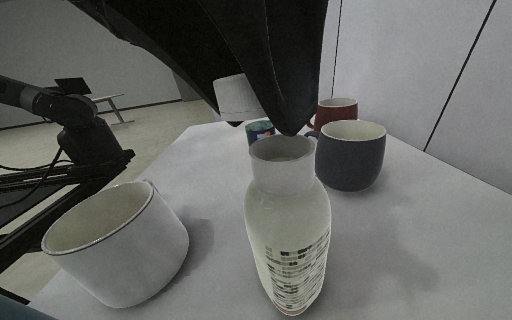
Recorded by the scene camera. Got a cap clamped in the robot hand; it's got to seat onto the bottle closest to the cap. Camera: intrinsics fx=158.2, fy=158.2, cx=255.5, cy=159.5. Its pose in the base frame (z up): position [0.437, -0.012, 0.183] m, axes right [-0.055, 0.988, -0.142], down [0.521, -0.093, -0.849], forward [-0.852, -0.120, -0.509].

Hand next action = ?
Swing the cap's top 2° to the right and 4° nearer to the camera, pivoting on its bottom. Shift the cap 9.6 mm to the right and 11.2 mm nearer to the camera. Then slide it straight on.
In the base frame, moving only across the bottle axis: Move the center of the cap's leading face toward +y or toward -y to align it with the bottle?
+y
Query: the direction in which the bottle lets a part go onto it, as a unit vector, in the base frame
[0.00, 0.00, -1.00]
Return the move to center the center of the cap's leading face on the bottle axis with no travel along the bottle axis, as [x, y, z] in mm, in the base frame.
[11.0, 9.8, 0.0]
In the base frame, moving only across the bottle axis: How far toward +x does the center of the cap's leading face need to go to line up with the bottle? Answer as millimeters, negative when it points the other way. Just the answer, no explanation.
11.0
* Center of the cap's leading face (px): (258, 110)
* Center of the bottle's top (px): (280, 146)
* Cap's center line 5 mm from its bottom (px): (256, 100)
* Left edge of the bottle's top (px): (248, 149)
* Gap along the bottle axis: 16.5 mm
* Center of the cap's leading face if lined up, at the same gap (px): (278, 113)
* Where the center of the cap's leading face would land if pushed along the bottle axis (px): (262, 139)
